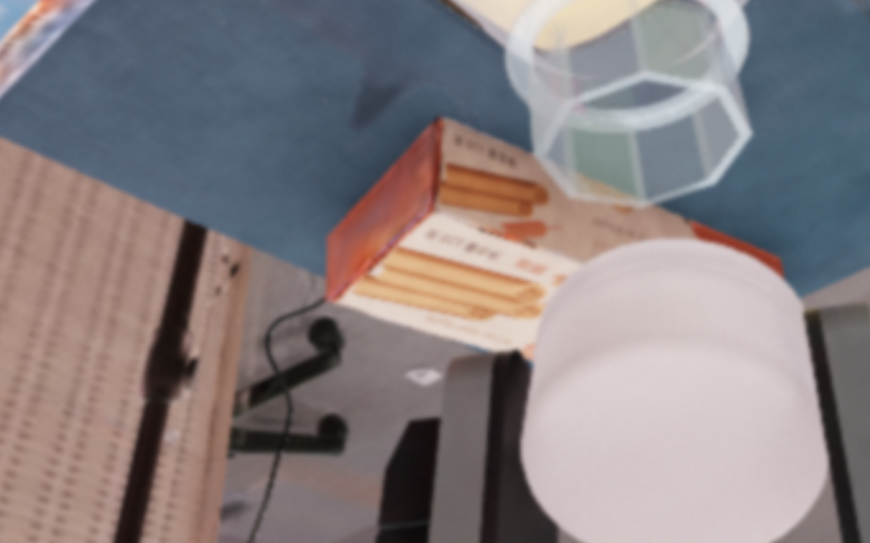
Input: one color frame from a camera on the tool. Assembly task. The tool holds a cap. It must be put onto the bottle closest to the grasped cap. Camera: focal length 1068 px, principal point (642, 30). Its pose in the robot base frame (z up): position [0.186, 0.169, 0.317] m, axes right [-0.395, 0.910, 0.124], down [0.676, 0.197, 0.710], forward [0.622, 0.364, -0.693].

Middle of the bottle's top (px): (644, 145)
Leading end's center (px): (674, 349)
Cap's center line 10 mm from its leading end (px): (674, 415)
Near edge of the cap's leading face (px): (662, 237)
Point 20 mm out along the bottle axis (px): (667, 290)
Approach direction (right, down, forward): [-0.12, -0.71, 0.69]
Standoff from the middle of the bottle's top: 20.7 mm
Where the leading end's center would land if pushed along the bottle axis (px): (651, 202)
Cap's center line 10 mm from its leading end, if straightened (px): (687, 433)
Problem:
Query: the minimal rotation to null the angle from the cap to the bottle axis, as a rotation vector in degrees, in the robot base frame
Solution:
[-15, 14, 0]
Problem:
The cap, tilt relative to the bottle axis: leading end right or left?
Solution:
Right
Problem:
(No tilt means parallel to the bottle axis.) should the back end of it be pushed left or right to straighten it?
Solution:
right
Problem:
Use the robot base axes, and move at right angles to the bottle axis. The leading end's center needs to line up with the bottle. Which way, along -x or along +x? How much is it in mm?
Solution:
10.7 mm -x
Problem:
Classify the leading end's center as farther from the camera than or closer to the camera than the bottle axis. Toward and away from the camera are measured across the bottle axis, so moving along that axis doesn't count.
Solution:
Farther
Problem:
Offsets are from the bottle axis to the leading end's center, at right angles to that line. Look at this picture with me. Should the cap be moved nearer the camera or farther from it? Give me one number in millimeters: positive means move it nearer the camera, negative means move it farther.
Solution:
+12.1 mm
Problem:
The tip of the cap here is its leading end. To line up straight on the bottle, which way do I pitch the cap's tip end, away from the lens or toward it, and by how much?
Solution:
Toward the lens, 20°
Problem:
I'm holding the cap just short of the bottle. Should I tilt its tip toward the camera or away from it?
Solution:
Toward the camera.
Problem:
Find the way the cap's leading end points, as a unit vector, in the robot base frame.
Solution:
[0.25, 0.26, -0.93]
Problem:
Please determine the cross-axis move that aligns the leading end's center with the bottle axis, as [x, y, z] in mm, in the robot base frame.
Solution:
[-10.7, -5.7, 0.0]
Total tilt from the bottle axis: 21°
